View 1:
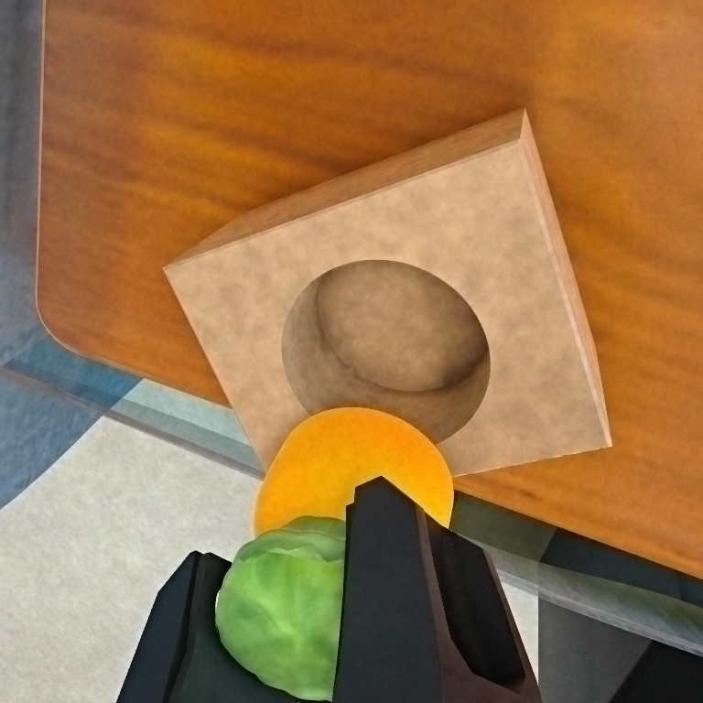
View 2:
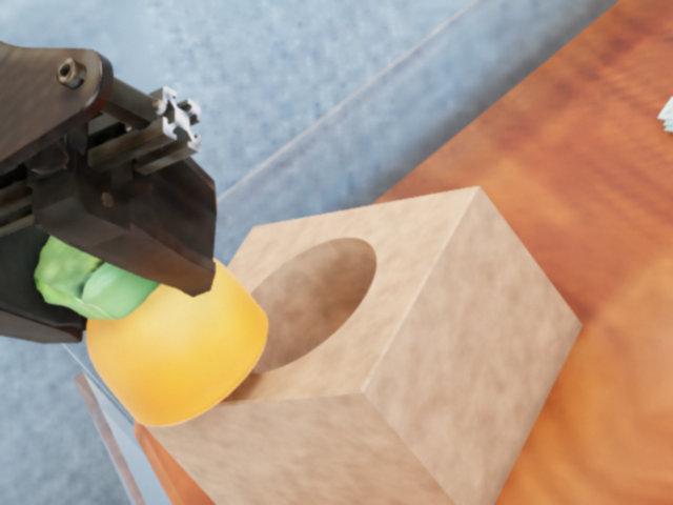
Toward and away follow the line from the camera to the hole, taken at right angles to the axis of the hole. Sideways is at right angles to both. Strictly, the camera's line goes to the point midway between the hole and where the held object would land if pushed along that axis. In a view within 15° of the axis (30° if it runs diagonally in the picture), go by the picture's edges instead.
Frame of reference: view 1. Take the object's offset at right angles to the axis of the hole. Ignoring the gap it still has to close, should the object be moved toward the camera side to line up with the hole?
Yes

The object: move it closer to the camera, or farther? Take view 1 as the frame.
Closer

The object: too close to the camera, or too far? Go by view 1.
Too far
